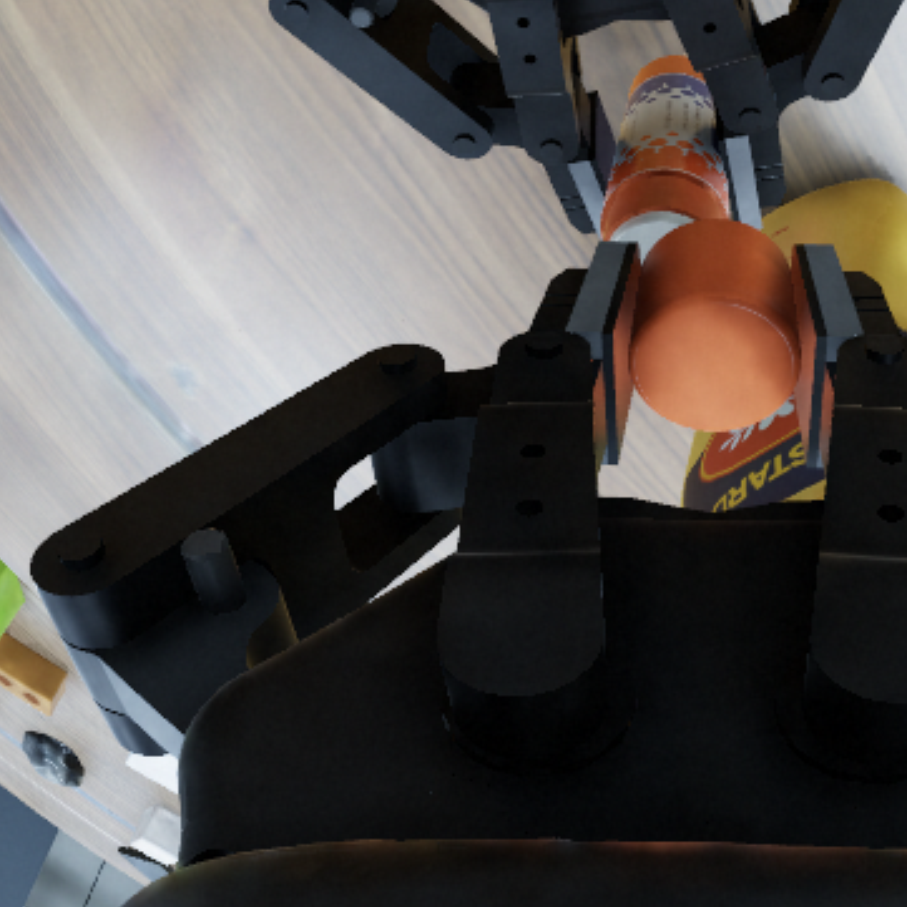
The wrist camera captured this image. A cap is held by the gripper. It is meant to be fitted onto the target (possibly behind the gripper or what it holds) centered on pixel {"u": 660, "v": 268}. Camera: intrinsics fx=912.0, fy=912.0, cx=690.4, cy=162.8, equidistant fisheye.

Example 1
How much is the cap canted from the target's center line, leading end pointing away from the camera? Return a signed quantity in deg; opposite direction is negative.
0
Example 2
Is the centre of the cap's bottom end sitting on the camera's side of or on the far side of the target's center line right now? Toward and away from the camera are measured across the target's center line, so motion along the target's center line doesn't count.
camera's side
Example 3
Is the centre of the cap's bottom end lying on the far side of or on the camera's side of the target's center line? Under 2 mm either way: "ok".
camera's side
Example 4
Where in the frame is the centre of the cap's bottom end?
[715, 286]
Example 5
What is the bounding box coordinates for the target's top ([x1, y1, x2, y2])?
[603, 217, 718, 316]
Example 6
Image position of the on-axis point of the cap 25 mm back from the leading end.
[714, 371]
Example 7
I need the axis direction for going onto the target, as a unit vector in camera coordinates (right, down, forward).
[0.02, -0.41, 0.91]
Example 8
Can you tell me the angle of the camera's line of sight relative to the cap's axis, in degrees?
32°
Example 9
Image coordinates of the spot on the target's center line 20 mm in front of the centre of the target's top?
[654, 326]
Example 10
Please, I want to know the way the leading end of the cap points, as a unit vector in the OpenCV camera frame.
[0.03, -0.41, 0.91]
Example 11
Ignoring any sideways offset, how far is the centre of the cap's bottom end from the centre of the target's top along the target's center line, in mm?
15.6 mm
